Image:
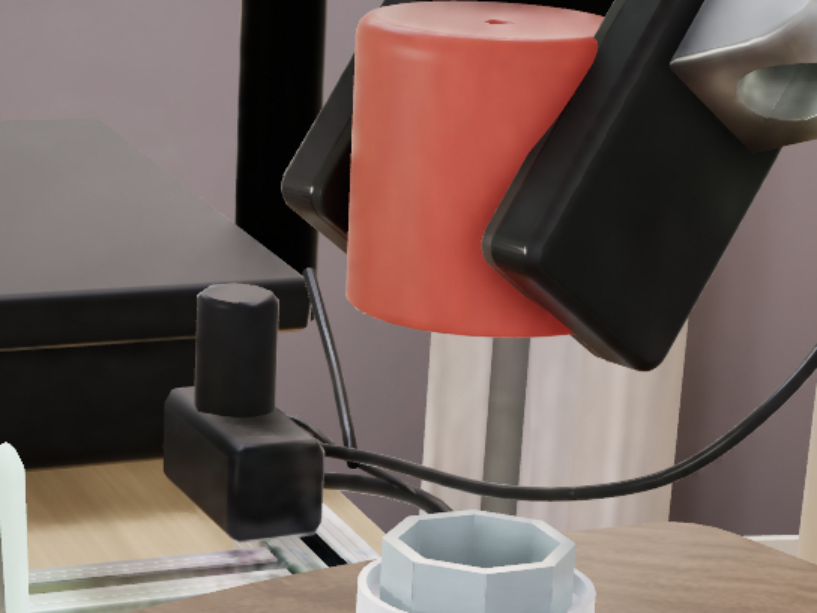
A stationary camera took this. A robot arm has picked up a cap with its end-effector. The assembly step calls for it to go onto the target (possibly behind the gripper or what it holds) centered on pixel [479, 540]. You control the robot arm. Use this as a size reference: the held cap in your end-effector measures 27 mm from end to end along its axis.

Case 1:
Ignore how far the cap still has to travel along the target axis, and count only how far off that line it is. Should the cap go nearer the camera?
No

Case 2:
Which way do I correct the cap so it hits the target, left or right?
right

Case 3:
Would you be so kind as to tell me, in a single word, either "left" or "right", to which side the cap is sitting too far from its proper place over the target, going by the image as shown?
left

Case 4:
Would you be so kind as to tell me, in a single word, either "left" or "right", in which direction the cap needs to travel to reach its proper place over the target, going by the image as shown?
right
